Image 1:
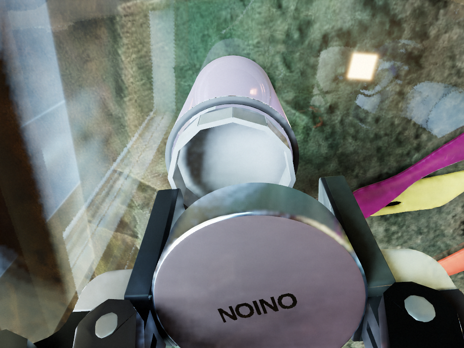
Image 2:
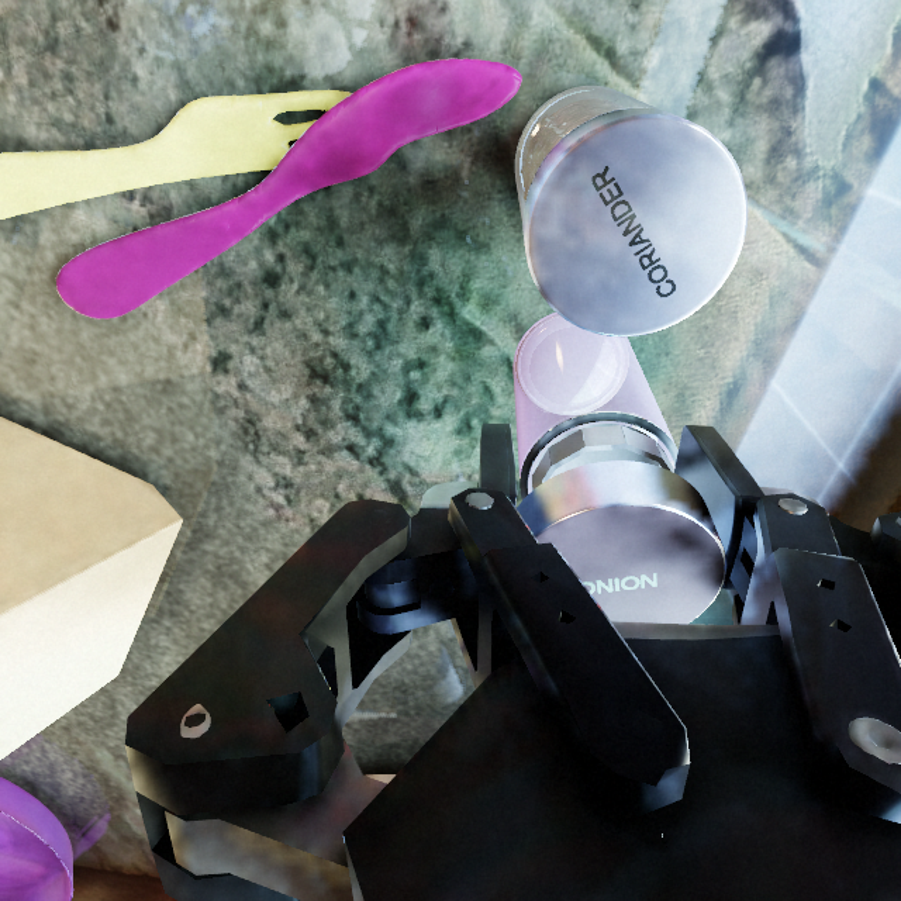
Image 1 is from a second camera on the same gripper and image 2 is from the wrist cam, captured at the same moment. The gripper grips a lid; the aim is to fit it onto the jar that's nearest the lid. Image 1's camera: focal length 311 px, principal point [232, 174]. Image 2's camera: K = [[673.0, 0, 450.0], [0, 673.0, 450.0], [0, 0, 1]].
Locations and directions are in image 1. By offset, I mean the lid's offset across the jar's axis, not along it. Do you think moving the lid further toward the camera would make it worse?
No
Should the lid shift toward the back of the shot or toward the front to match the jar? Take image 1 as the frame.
Toward the front
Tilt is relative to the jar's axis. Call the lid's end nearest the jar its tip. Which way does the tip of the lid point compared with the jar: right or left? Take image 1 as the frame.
Right
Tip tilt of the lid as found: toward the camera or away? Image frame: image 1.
As found, the tip is tilted 6° away from the camera.
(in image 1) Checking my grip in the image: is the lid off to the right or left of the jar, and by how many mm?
Right, 5.4 mm
